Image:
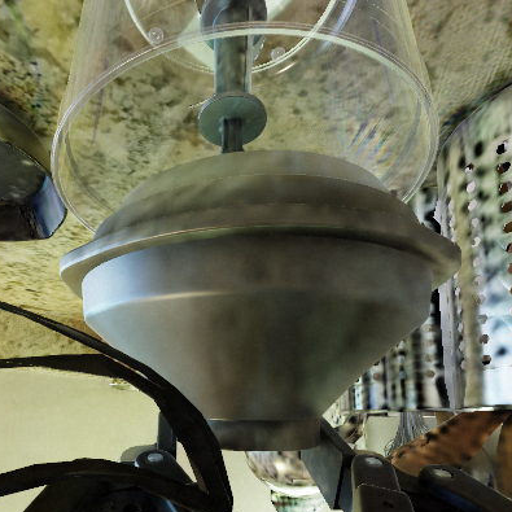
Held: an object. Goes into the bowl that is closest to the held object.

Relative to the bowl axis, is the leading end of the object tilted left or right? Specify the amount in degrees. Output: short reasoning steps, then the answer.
Leading end at x=248, y=227
50 mm back along its center line: x=247, y=350
If it were straight, that would be at x=248, y=348
The difference has a component of 0.9 px left
At about 2.58 px/mm, that's 0.9 / 2.58 = 0.3 mm
Its tail end leans asin(0.3 / 50) = 0° that way
So: 0°
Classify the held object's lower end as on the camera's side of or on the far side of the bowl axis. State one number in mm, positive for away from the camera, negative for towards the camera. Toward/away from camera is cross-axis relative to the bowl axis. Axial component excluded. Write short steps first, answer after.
Leading end at x=248, y=227, bowl at x=234, y=198
Gap along the axis ≈ 8.9 mm
Pushed straight in, it lands at x=248, y=206
Its miss has a component of 8.3 px away from the camera
Scale that way ≈ 1.41 px/mm
Offset = 8.3 / 1.41 = 5.9 mm
So: 5.9
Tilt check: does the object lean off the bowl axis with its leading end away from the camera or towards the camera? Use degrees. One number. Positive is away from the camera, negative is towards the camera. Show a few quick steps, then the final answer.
If it were straight, the object would be seen about 62° from end-on
It's seen about 67° from end-on
Its tail end leans 67 - 62 = 5° away from the camera, so its leading end points towards the camera
So: -5
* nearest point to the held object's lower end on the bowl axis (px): x=234, y=220
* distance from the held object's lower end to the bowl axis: 7.9 mm
